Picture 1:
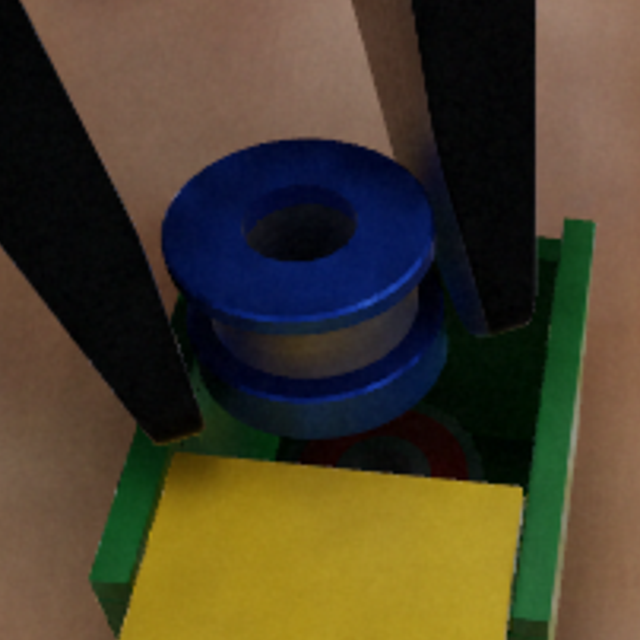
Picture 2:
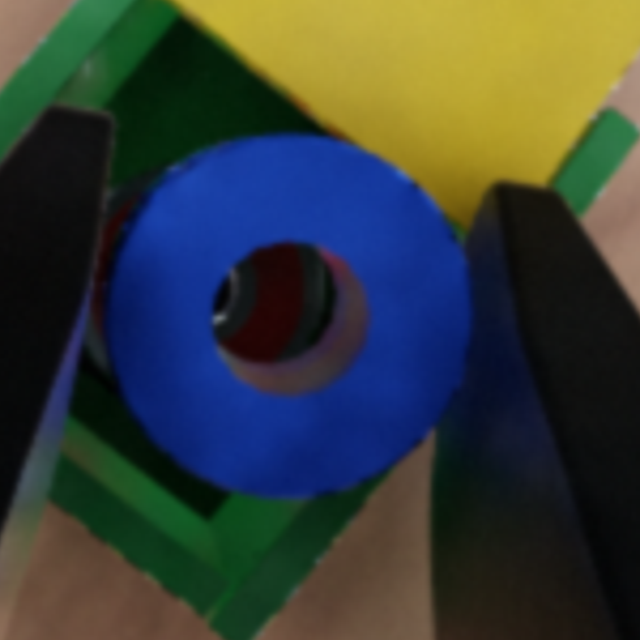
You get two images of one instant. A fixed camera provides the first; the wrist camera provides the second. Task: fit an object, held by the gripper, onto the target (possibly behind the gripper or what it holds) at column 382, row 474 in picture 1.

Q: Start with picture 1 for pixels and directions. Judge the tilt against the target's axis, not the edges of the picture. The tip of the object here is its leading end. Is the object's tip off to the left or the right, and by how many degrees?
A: The right, 2.3°
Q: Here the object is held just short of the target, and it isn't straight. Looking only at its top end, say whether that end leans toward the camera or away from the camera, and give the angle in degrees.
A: Away from the camera, 4.7°
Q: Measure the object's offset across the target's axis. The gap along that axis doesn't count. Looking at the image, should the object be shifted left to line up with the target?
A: No
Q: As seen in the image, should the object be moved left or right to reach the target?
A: Right
